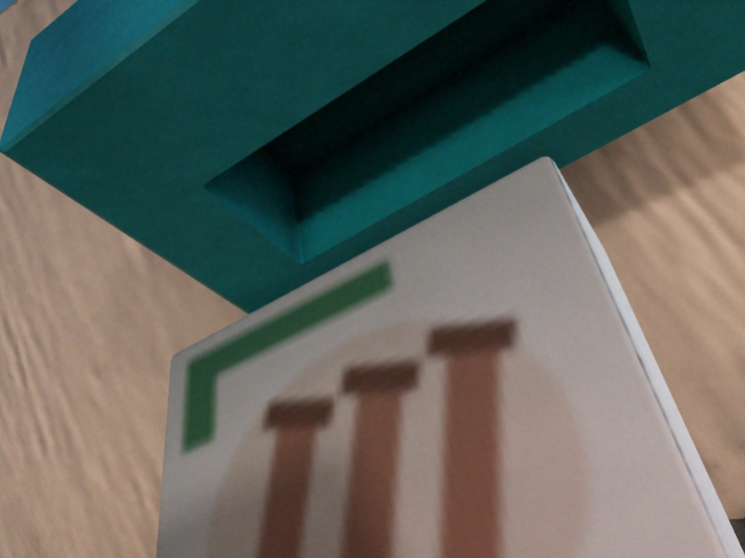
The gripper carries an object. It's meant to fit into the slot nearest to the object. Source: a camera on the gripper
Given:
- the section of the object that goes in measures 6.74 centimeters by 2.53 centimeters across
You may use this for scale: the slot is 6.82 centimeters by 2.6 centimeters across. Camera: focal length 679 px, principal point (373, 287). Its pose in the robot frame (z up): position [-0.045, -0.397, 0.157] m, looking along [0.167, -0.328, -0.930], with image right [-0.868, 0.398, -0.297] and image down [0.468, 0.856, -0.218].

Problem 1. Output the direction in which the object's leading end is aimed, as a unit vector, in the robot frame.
[-0.14, -0.92, -0.37]

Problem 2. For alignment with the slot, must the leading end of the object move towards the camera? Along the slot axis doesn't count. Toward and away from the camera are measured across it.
Yes

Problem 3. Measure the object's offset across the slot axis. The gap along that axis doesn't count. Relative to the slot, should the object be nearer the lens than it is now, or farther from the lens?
Nearer

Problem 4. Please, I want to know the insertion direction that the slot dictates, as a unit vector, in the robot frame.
[-0.13, -0.92, -0.36]

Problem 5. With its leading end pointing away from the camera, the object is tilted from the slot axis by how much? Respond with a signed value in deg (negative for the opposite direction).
0

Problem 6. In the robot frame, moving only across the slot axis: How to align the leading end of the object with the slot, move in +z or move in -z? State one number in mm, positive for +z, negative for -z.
12.3

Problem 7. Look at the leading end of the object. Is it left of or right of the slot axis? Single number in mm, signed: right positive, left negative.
-12.5

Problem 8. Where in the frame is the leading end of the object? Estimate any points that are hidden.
(380, 303)

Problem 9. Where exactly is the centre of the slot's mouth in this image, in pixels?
(420, 128)

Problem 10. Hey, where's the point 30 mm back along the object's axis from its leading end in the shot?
(412, 482)

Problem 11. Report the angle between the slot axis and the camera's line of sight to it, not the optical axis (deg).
40°

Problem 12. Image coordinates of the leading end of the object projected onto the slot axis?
(447, 217)

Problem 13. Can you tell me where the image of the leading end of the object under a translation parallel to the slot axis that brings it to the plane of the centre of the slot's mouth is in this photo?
(364, 215)
